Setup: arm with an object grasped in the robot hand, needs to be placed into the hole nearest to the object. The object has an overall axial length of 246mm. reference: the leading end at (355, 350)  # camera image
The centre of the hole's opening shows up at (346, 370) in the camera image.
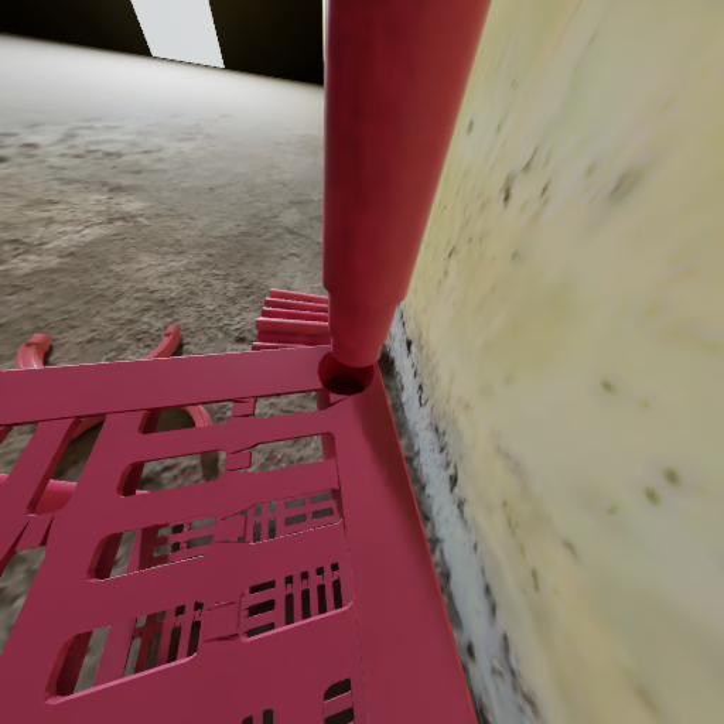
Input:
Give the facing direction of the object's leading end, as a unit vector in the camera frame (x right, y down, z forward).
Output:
[-0.13, 0.73, 0.67]

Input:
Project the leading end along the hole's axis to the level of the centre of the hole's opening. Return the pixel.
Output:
(353, 361)

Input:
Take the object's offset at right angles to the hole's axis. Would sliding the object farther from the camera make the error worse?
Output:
Yes

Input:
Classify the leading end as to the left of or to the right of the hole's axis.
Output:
right

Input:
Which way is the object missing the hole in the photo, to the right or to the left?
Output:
It's missing it to the right.

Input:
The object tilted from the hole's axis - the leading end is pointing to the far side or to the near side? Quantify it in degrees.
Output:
near side, 13°
